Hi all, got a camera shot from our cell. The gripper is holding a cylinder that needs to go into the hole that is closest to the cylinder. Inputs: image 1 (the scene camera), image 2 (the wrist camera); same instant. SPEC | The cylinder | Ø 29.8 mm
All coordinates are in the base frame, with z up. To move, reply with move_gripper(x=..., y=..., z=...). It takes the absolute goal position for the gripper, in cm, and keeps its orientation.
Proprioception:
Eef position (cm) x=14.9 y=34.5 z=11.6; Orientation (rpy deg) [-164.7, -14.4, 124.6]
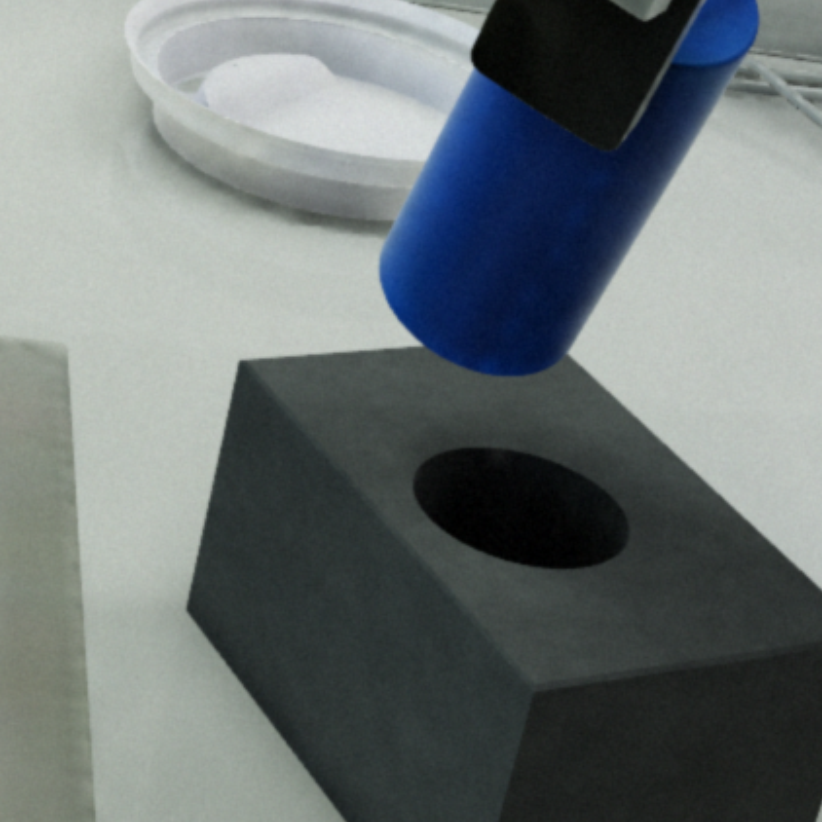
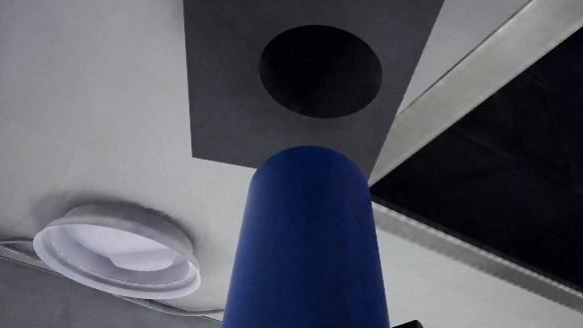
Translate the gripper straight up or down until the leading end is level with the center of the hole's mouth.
move_gripper(x=14.9, y=34.5, z=9.2)
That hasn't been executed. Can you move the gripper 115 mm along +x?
move_gripper(x=26.4, y=34.5, z=11.6)
